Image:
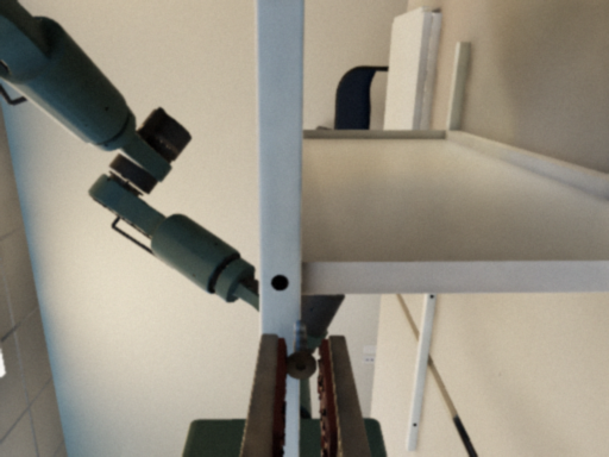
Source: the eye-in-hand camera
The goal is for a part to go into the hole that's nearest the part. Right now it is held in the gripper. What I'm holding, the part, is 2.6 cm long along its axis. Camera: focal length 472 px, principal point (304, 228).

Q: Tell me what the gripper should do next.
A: Move the part 7.4 mm left and 16.0 mm toward the camera. Then push it straight in.
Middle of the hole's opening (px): (279, 282)
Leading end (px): (300, 324)
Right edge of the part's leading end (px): (306, 324)
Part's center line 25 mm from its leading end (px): (300, 364)
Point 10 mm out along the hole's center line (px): (279, 294)
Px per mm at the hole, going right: 2.8
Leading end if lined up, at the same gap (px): (279, 284)
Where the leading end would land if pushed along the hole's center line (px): (300, 322)
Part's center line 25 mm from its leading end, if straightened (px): (301, 363)
